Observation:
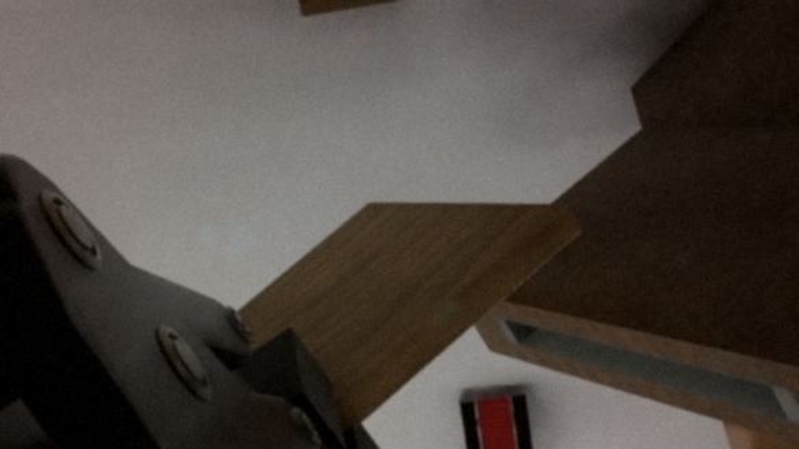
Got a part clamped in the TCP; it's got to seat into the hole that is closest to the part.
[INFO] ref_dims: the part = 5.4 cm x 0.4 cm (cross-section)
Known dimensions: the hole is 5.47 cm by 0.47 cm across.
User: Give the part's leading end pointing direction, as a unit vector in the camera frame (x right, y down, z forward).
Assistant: [0.75, -0.62, 0.21]
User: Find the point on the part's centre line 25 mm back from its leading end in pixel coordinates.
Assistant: x=318, y=333
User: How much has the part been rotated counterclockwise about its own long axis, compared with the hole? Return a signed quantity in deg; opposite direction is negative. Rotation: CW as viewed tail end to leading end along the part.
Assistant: 3
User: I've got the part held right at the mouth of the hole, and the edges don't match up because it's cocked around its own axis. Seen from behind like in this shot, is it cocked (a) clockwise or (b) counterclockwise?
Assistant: b
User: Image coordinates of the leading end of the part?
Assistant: x=460, y=213
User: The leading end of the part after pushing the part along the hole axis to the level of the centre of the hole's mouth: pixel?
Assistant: x=474, y=202
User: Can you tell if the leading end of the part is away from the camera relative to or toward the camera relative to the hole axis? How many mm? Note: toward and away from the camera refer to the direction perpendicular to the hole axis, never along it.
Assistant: Away, 2.4 mm
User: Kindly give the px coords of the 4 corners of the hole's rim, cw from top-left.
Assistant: x=503, y=319, x=770, y=386, x=789, y=419, x=518, y=343
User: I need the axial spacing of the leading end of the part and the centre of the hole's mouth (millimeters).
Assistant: 2.5 mm
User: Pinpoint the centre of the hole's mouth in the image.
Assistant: x=623, y=361
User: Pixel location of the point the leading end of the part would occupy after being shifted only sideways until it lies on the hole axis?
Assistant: x=610, y=373
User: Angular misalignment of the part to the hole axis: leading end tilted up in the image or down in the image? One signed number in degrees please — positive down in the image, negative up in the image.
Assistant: -1
